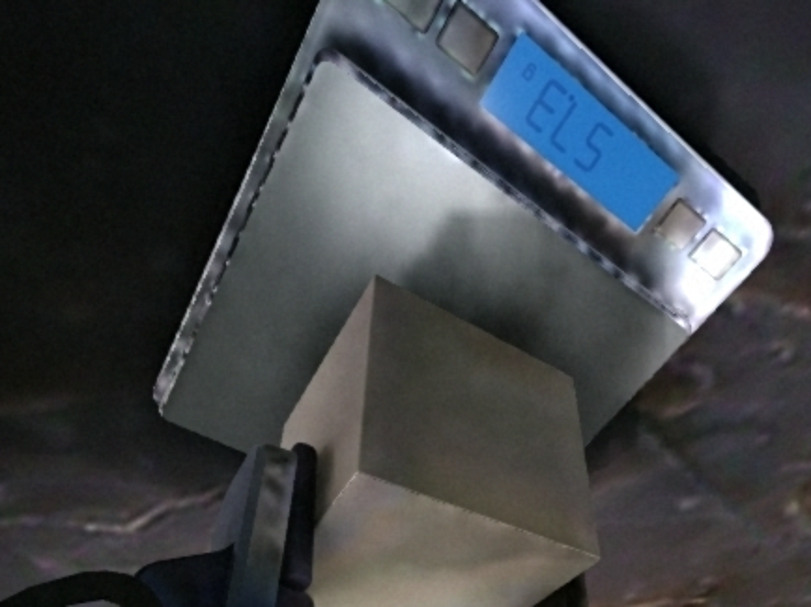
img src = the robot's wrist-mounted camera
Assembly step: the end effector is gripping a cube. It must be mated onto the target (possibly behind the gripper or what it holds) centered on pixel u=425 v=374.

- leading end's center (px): (425, 401)
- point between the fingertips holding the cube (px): (418, 512)
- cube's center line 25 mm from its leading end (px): (423, 484)
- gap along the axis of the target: 11.5 mm
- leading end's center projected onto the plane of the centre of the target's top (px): (425, 375)
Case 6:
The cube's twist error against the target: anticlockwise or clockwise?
The twist error is anticlockwise.
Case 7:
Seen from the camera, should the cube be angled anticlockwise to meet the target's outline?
No
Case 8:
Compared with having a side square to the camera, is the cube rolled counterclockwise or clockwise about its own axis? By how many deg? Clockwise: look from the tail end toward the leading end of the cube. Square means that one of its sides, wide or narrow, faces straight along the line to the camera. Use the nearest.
28° clockwise
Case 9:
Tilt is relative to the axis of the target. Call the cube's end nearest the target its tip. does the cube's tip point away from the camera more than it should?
no
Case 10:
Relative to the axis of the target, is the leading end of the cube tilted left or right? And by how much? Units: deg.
1° right
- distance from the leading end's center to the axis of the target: 0.1 mm
